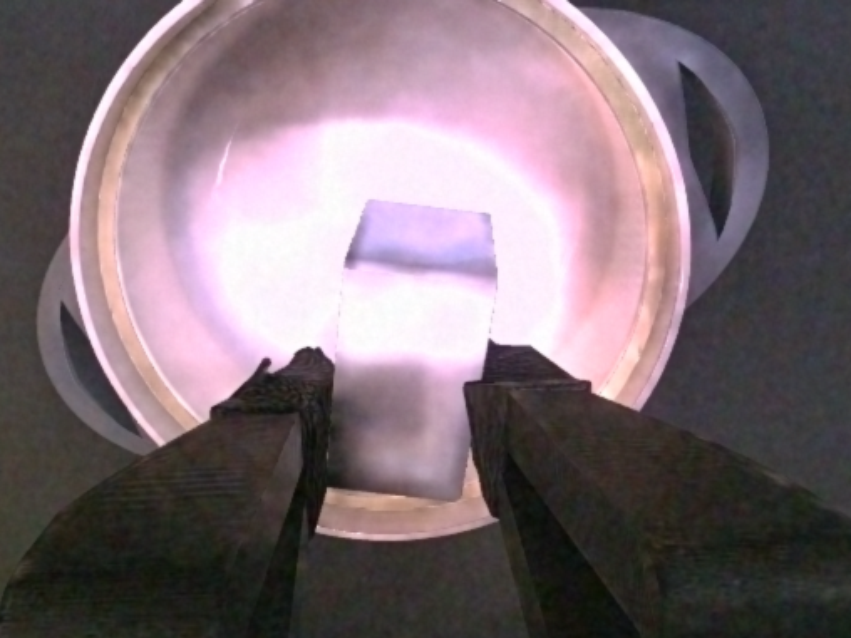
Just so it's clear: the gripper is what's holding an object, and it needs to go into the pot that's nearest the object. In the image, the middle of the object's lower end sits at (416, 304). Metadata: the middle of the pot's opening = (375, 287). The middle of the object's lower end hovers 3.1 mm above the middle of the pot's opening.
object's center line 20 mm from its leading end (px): (411, 348)
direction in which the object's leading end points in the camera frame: [0.08, -0.47, 0.88]
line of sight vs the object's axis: 21°
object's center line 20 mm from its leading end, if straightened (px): (414, 346)
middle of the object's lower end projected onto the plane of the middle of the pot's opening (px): (416, 299)
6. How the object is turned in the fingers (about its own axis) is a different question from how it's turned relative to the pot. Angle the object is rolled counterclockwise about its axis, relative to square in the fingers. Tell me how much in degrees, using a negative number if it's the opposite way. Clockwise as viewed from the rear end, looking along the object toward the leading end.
-7
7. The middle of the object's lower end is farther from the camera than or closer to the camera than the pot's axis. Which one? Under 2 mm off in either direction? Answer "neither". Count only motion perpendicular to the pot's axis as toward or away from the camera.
neither
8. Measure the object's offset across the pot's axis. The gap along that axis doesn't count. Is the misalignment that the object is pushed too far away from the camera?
Yes
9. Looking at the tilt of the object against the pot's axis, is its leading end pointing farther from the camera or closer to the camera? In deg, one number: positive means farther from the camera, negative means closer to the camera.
-1
